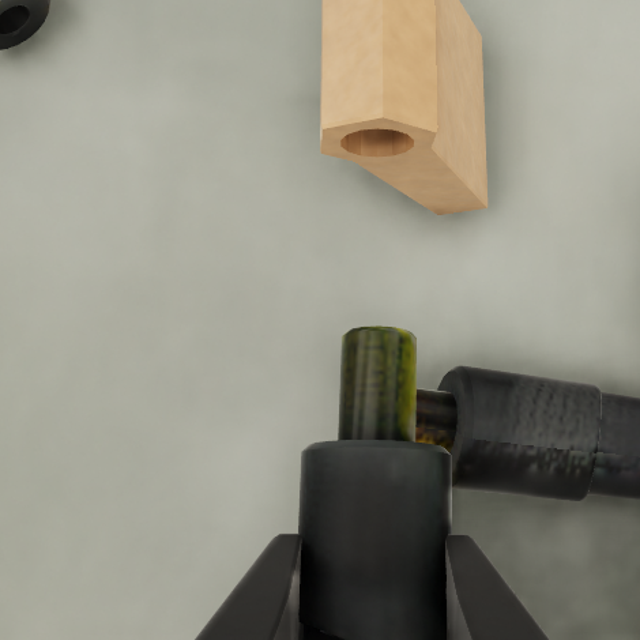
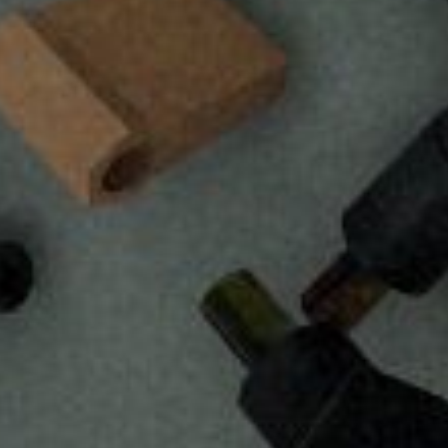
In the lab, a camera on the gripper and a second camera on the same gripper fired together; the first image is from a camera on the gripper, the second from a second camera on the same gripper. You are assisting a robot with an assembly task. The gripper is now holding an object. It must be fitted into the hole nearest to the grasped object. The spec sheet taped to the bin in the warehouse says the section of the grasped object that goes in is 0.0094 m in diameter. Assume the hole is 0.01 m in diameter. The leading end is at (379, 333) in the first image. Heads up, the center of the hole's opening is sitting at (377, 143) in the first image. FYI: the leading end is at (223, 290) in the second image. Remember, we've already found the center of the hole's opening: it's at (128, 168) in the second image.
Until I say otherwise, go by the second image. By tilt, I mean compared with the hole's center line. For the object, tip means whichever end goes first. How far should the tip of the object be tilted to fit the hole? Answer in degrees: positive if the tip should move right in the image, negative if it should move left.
-2°
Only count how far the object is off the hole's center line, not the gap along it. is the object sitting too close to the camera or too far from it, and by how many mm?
too close to the camera, 3 mm
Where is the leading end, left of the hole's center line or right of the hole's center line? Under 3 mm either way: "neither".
neither
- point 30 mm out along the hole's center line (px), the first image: (378, 365)
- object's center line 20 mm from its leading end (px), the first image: (375, 500)
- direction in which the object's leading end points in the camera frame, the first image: [0.02, -0.95, 0.30]
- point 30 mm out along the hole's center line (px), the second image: (253, 302)
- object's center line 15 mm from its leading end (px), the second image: (289, 367)
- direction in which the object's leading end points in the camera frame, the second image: [-0.62, -0.66, 0.42]
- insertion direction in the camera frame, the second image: [-0.65, -0.64, 0.41]
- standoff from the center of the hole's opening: 26 mm
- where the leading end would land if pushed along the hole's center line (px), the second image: (113, 170)
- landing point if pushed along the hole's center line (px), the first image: (378, 134)
